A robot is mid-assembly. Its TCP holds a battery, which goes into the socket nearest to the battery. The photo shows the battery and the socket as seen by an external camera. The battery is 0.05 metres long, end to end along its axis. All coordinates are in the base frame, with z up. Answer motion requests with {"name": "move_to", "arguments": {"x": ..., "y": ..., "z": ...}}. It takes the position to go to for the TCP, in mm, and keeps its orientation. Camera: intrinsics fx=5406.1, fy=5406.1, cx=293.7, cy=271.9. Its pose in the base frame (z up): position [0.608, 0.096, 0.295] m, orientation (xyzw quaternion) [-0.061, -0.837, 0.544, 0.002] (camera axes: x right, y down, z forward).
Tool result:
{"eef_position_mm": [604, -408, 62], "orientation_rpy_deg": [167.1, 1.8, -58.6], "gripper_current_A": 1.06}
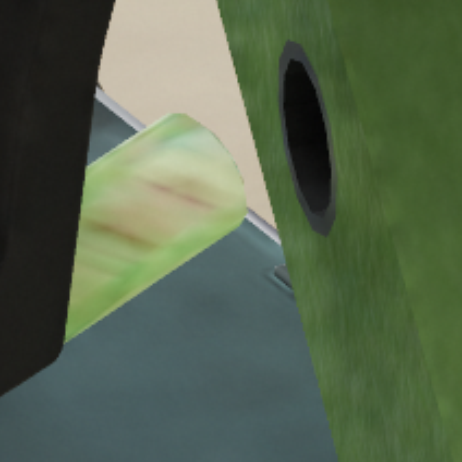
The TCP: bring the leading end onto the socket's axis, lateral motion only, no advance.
{"name": "move_to", "arguments": {"x": 603, "y": -404, "z": 65}}
